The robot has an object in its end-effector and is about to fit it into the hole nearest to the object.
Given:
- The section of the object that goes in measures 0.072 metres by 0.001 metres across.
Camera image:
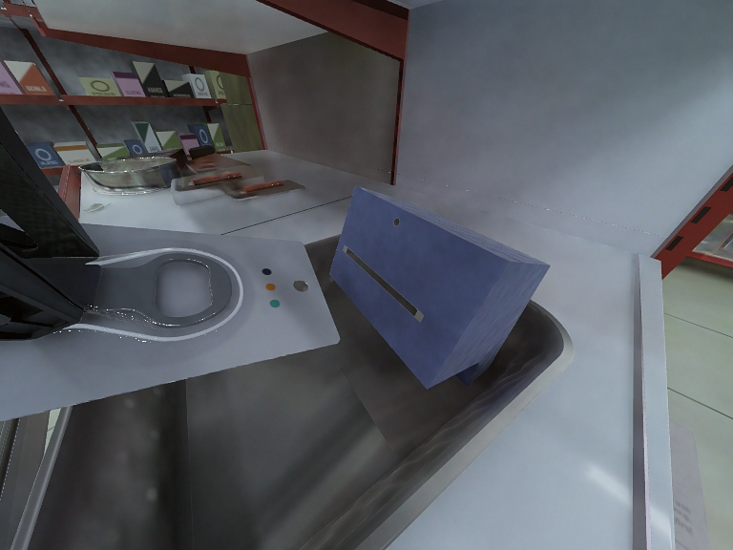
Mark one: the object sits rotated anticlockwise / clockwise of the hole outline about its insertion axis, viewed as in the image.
clockwise
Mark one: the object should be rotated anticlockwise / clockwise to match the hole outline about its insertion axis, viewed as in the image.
anticlockwise
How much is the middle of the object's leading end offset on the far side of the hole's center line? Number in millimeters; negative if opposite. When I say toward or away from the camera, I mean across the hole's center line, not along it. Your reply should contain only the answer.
9.9
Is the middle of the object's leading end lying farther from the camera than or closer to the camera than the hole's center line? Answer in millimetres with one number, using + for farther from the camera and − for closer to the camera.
9.9
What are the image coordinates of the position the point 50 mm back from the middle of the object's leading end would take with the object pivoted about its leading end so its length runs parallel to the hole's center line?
[215, 288]
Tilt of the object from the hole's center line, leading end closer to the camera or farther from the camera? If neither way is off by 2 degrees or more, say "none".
none
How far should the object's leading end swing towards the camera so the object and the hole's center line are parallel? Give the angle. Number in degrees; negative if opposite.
0
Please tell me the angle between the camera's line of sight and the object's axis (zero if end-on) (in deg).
63 degrees
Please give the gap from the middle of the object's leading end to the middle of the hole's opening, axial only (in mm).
34.5 mm
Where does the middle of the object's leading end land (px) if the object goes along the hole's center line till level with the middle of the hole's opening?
[365, 283]
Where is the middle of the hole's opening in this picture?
[375, 276]
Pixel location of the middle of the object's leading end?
[319, 285]
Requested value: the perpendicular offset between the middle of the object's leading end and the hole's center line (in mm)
10.9 mm
